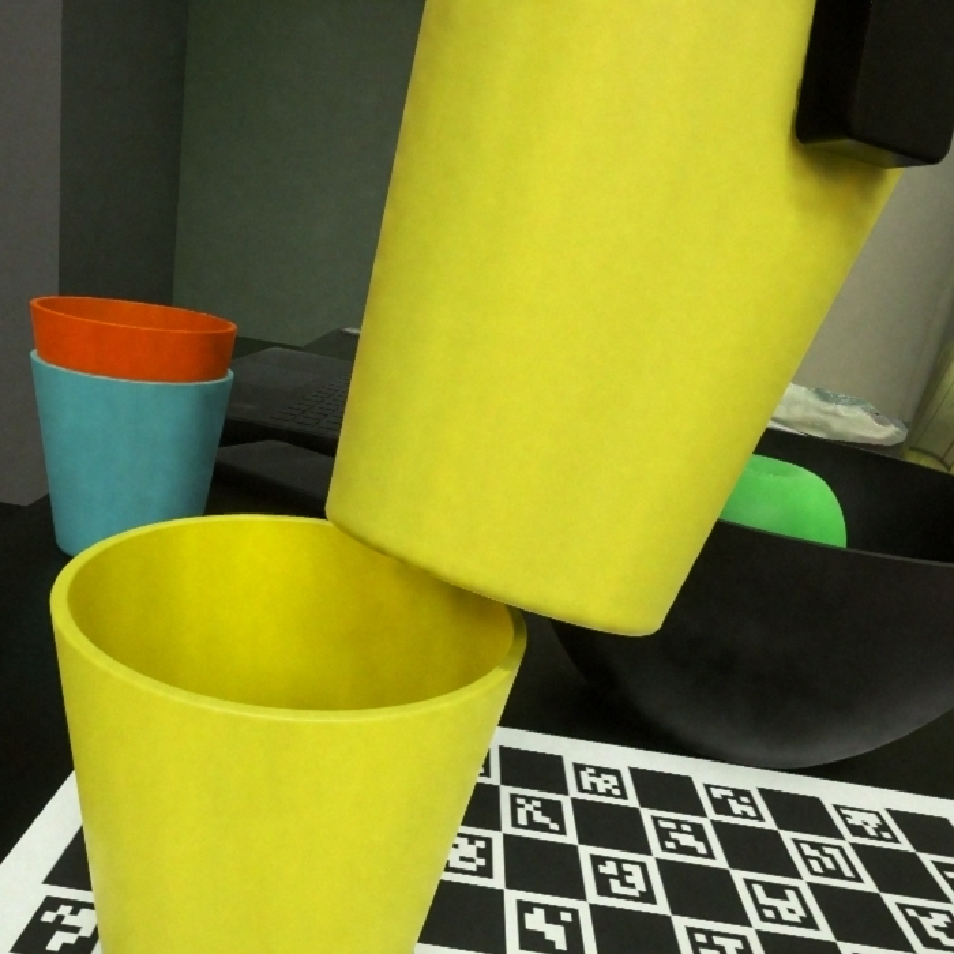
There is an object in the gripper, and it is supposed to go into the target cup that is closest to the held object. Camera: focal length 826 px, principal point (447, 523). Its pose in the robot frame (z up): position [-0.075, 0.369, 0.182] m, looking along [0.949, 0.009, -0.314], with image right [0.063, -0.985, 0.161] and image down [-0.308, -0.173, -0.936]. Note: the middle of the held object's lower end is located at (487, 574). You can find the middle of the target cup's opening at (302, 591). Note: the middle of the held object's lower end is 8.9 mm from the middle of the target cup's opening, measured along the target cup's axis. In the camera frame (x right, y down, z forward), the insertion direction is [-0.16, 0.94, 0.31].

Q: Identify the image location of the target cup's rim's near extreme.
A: (255, 704)
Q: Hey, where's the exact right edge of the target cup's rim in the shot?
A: (513, 623)
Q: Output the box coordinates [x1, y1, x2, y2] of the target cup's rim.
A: [69, 518, 511, 708]
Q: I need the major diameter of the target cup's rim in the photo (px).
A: 443
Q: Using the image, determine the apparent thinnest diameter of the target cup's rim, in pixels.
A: 188
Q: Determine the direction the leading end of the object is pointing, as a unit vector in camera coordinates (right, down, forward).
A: [-0.33, 0.94, 0.07]
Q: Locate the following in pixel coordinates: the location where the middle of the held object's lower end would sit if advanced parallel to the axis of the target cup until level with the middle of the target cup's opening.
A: (478, 622)
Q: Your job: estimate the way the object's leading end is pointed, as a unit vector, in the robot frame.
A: [-0.24, 0.16, -0.96]
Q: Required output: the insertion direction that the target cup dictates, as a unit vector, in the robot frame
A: [0.00, 0.00, -1.00]
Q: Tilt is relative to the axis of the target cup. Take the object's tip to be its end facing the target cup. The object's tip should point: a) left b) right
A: b
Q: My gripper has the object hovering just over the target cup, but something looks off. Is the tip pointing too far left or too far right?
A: Too far left.
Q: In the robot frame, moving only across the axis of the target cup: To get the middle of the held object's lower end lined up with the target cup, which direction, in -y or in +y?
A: +y
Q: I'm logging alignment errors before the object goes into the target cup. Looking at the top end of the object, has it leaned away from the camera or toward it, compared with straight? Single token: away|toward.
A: away
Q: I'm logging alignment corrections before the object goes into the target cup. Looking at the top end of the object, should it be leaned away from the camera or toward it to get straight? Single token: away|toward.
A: toward
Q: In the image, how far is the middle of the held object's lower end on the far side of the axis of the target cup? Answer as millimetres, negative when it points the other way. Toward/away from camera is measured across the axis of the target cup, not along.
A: -1.9
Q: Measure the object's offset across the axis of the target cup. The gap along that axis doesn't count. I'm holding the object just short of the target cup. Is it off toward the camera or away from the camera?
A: It's off toward the camera.
